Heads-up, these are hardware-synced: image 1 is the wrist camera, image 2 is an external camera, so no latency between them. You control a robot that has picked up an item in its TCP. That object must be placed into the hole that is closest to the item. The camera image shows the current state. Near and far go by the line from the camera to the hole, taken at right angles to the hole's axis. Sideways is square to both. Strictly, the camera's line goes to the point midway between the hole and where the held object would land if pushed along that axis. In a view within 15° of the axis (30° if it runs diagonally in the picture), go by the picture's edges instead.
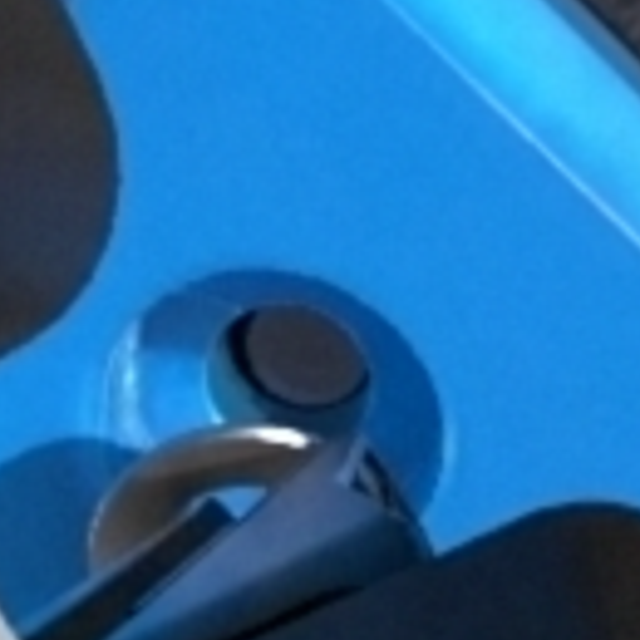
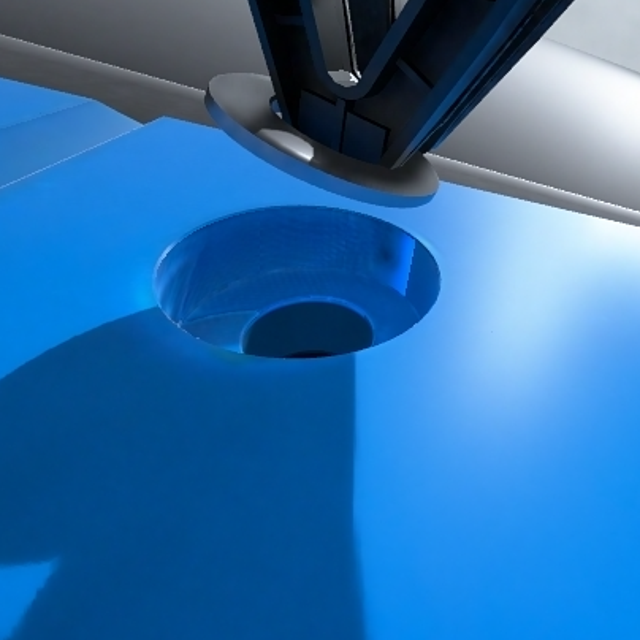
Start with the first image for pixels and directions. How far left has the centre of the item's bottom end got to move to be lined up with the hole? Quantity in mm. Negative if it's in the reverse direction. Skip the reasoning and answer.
+0.9

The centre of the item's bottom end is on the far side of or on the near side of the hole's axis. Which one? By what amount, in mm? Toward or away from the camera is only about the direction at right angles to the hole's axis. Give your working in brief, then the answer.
The first image: leading end at (237, 545), hole at (268, 436)
The second image: leading end at (334, 147), hole at (317, 265)
Let g be the gap along the axis, d the offset away from the first image's camera, and s the offset to the right in the first image
s ≈ 0.9 mm
In the first image it looks 11.6 mm out along the axis: 0.46 g + 0.89 d = 11.6
In the second image it looks 16.6 mm out along the axis: 0.81 g - 0.59 d + 0.07 s = 16.6
Solving: g = 21.7 mm, d = 1.8 mm
So: far side, 1.8 mm
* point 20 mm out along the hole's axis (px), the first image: (237, 519)
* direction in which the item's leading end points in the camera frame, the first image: [-0.17, -0.55, 0.81]
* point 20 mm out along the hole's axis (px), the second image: (325, 153)
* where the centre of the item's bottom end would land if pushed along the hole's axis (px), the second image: (324, 272)
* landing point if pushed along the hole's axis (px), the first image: (270, 452)

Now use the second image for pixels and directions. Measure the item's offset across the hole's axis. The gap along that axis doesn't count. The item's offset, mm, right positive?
1.1 mm

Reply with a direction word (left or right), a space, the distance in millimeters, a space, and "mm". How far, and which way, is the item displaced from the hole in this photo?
right 1.1 mm

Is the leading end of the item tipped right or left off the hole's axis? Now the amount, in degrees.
left, 17°

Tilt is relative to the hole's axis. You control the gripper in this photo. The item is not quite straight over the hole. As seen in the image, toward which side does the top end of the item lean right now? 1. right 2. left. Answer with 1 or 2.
1
